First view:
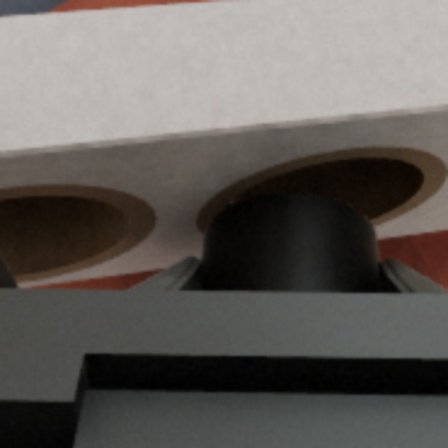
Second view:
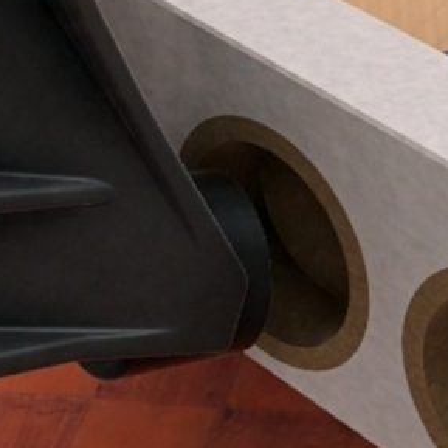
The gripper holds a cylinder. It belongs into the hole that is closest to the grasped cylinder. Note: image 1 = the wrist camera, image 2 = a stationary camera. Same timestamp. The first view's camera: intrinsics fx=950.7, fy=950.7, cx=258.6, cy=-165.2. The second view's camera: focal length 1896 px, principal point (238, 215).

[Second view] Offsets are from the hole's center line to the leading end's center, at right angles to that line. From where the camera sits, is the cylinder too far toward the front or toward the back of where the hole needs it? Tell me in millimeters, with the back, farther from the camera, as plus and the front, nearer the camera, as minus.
+7.0 mm
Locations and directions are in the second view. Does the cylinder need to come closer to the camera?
Yes.
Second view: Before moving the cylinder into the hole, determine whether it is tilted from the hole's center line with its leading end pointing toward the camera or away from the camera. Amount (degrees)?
1° toward
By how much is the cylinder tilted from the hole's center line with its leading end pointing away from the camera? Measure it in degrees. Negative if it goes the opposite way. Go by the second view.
-1
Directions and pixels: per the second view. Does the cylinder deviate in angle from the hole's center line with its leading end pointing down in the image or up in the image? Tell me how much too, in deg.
16° down
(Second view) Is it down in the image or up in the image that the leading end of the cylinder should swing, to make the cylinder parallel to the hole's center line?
up
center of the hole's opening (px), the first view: (323, 201)
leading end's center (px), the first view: (290, 239)
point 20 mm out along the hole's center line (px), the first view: (351, 331)
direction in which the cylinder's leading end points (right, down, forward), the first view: [0.02, -0.61, 0.79]
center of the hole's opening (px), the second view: (268, 245)
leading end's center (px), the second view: (222, 261)
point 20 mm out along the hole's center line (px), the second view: (169, 300)
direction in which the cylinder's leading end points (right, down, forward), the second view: [0.85, -0.14, 0.51]
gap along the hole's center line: 4.0 mm
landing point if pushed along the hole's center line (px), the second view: (241, 250)
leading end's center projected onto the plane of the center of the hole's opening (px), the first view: (285, 214)
